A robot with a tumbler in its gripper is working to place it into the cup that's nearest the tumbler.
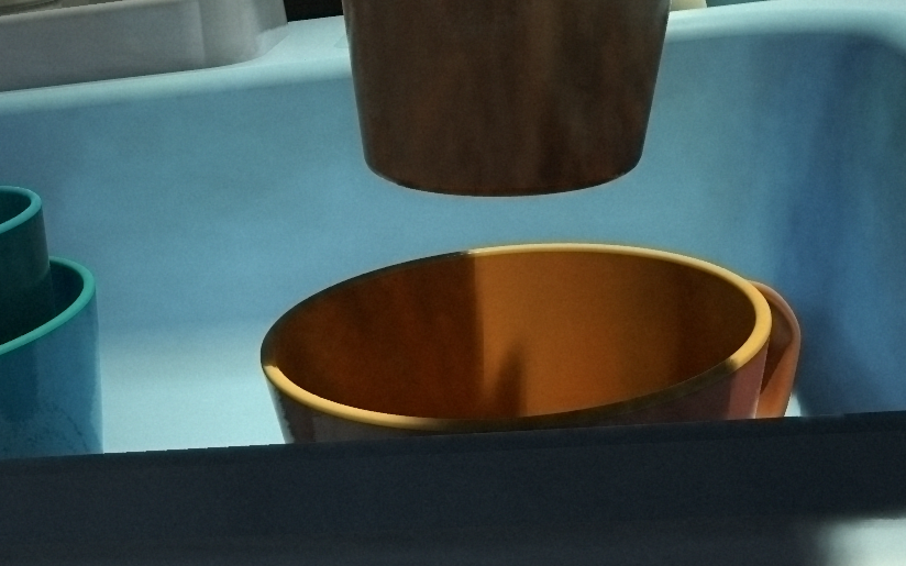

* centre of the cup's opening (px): (505, 318)
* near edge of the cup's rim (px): (511, 417)
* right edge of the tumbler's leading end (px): (640, 160)
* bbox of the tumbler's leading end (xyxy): [365, 131, 641, 200]
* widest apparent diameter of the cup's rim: 483 px
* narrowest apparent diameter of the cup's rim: 168 px
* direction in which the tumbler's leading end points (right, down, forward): [0.05, 0.89, 0.45]
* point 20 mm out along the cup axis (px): (494, 148)
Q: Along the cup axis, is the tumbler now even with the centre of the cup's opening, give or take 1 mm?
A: no
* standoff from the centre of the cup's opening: 18.2 mm
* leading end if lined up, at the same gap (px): (495, 164)
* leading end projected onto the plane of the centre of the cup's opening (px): (510, 316)
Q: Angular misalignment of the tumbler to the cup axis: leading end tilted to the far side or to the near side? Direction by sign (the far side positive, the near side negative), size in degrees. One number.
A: 1.0
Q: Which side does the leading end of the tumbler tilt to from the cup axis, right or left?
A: left
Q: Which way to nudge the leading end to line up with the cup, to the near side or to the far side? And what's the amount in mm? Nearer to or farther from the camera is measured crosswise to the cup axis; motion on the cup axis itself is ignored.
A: 0.5 mm to the near side
